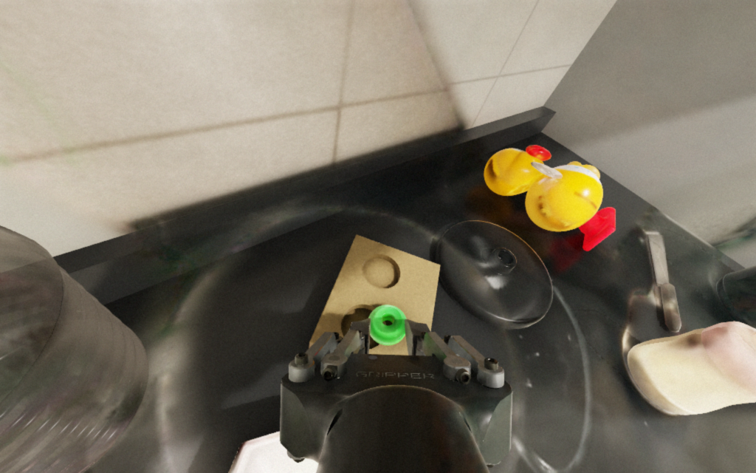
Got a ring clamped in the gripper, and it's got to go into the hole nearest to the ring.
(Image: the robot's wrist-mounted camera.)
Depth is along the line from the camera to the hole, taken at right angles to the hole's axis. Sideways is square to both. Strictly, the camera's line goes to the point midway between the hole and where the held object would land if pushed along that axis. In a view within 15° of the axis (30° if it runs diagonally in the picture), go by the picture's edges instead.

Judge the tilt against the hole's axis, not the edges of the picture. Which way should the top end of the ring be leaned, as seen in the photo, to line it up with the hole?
Right
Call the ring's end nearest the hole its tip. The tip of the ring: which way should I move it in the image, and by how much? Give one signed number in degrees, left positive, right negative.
12°
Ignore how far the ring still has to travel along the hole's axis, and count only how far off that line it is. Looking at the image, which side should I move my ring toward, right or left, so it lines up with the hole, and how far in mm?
Left, 16 mm
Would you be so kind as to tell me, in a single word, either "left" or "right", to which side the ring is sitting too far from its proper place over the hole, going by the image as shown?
right
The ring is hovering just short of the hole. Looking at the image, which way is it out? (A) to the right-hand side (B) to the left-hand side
A
